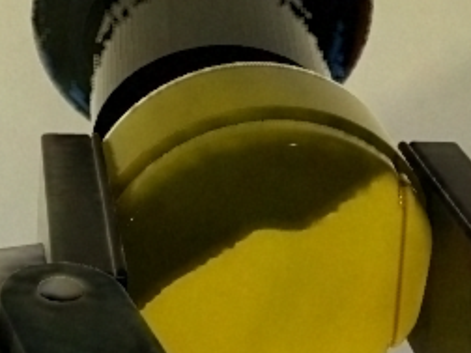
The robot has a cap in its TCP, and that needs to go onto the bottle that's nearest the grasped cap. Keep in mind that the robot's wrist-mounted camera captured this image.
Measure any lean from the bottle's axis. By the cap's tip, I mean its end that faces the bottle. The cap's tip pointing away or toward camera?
away
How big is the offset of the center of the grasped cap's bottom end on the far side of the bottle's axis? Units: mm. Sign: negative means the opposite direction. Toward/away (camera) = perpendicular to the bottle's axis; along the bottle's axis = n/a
1.6
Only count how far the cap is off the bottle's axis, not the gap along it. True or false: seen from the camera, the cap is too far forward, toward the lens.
False
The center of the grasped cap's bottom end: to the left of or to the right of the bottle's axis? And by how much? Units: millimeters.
2.1 mm right
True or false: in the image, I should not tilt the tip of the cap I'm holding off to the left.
True
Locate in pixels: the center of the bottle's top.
(215, 143)
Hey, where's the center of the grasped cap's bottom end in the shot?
(240, 203)
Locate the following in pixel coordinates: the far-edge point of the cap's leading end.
(259, 327)
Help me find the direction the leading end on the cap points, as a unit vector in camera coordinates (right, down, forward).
[-0.02, -0.45, 0.89]
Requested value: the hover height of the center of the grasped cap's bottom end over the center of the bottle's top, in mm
9.9
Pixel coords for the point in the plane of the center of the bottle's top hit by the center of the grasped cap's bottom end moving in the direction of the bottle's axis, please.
(232, 151)
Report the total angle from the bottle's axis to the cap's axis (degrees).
11
